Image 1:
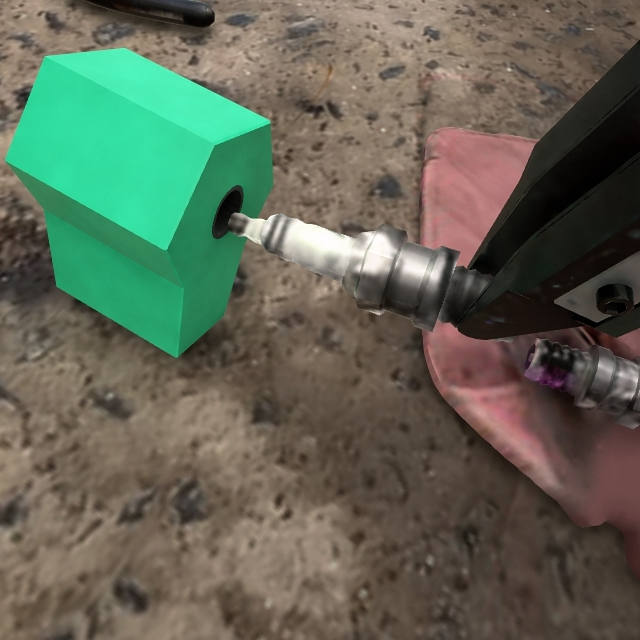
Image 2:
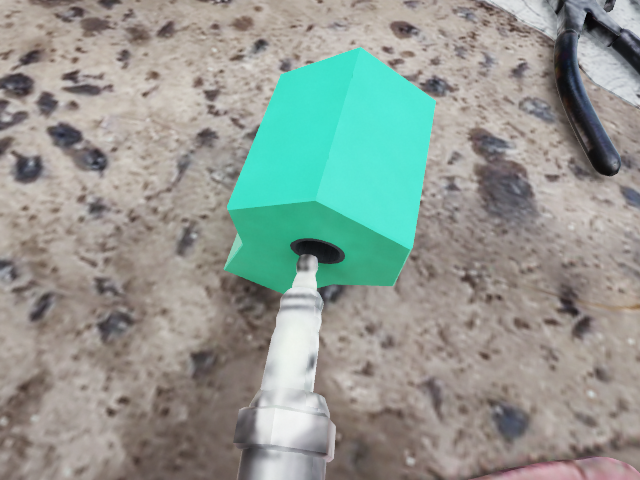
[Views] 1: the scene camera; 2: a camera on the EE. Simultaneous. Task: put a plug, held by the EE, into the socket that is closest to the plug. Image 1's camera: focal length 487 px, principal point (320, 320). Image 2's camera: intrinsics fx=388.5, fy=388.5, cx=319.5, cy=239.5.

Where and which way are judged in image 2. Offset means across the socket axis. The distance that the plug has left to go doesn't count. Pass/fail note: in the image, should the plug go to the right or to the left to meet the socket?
To the right
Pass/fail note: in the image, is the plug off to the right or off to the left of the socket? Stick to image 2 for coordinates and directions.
Off to the left
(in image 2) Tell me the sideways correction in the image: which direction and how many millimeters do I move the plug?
Right, 2 mm
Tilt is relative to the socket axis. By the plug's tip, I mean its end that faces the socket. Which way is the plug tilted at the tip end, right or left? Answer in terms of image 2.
Left
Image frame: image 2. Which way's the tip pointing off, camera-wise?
Away from the camera.
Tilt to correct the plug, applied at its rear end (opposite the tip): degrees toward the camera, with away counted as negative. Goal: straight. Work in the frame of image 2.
-9°
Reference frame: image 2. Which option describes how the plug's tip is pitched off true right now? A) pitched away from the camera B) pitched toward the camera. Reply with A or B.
A
